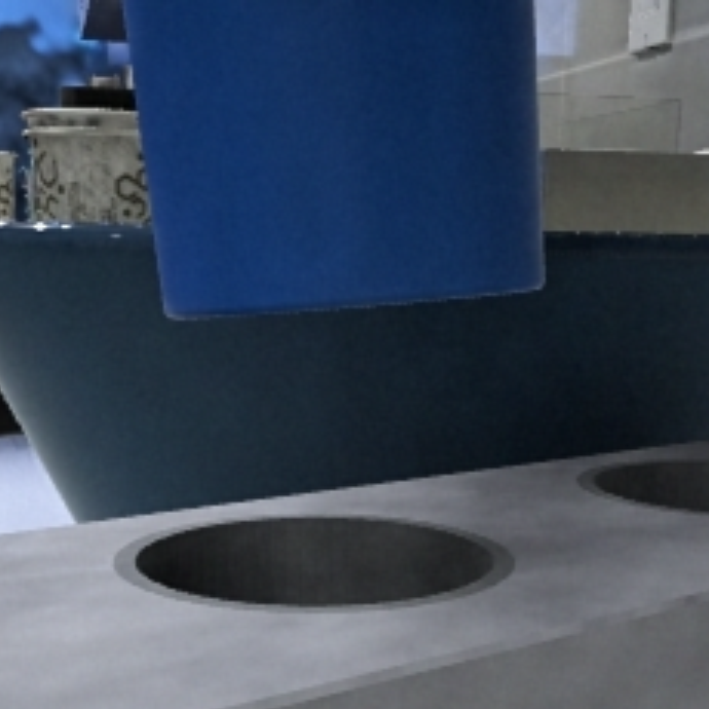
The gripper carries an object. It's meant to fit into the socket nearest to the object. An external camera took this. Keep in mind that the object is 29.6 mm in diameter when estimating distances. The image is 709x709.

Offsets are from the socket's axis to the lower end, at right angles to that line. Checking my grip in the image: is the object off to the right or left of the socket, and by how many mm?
Right, 3.4 mm
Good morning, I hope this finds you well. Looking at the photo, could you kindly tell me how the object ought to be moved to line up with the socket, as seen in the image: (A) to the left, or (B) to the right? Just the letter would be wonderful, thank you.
A
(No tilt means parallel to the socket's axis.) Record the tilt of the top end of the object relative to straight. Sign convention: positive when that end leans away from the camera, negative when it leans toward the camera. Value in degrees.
2°
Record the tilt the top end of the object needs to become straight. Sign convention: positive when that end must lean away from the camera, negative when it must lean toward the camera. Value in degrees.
-2°
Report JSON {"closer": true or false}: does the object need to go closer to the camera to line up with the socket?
{"closer": false}
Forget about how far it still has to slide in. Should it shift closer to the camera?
No
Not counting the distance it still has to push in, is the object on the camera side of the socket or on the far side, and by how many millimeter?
On the camera side, 6.0 mm.
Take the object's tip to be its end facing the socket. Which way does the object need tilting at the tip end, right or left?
Left
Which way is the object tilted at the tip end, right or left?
Right
